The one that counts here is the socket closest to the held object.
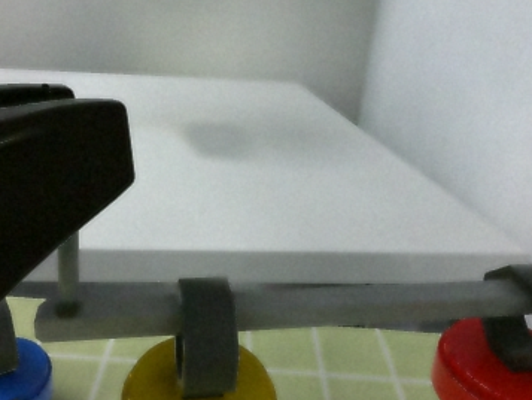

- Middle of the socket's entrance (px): (67, 309)
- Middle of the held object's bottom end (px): (69, 301)
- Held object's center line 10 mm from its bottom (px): (68, 267)
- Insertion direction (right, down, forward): [-0.06, 0.93, 0.35]
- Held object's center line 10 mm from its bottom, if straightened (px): (67, 269)
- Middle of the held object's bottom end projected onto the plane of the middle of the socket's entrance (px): (69, 308)
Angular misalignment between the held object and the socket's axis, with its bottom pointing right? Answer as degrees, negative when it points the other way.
-2
